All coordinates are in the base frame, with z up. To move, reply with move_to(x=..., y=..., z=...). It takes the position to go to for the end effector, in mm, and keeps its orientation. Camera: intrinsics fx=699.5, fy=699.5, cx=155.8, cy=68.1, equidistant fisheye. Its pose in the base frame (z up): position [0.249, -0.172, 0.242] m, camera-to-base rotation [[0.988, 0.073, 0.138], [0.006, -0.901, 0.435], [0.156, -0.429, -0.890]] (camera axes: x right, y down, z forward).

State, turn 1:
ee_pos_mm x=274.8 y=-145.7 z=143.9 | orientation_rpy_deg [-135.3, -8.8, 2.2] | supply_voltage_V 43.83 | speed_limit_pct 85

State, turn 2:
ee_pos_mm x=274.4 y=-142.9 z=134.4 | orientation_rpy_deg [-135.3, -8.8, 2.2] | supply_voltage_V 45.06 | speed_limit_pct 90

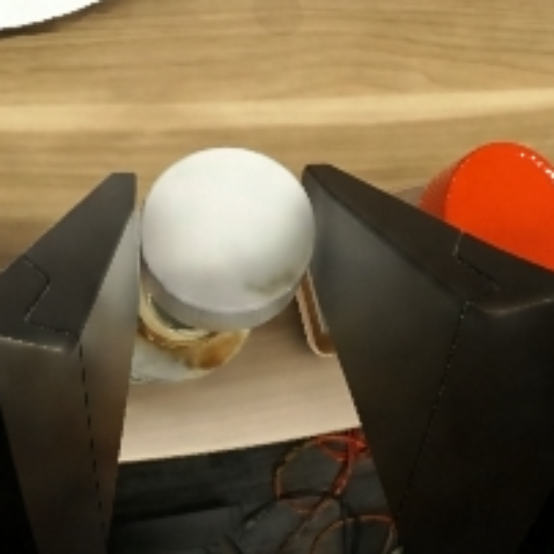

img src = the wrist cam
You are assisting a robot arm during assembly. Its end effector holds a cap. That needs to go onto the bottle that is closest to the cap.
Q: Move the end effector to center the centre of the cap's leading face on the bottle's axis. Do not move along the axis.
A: move_to(x=278.0, y=-143.0, z=134.4)

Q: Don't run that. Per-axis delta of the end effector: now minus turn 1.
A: x=-0.4 y=2.8 z=-9.5
